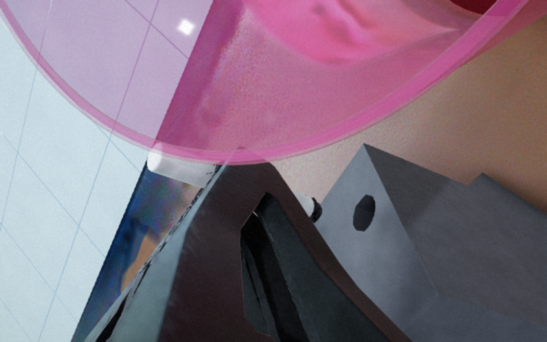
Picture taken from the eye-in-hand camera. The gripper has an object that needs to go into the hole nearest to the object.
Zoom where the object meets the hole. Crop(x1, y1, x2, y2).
crop(290, 170, 410, 290)
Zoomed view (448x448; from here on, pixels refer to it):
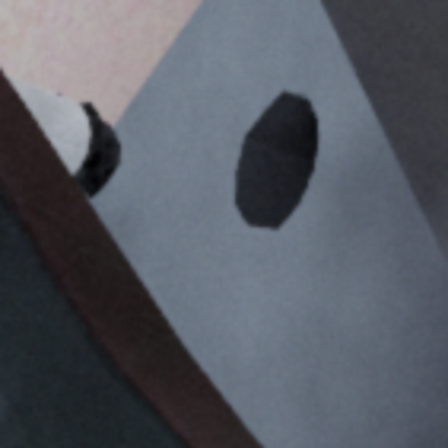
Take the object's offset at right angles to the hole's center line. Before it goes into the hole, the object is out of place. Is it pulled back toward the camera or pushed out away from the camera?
Pulled back
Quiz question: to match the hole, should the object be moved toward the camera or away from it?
Away from it
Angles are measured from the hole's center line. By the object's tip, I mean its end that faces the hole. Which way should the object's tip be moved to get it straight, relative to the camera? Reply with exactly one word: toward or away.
toward
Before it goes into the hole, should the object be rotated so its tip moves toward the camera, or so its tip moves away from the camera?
It should be rotated so its tip moves toward the camera.
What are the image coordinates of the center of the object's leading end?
x=108, y=160
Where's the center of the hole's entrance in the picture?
x=278, y=160
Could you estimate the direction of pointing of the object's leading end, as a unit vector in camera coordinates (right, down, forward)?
[0.74, 0.28, 0.61]
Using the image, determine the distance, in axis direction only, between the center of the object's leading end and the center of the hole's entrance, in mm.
16.0 mm
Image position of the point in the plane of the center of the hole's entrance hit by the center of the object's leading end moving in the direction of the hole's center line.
x=282, y=219
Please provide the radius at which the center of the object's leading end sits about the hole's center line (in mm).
5.3 mm
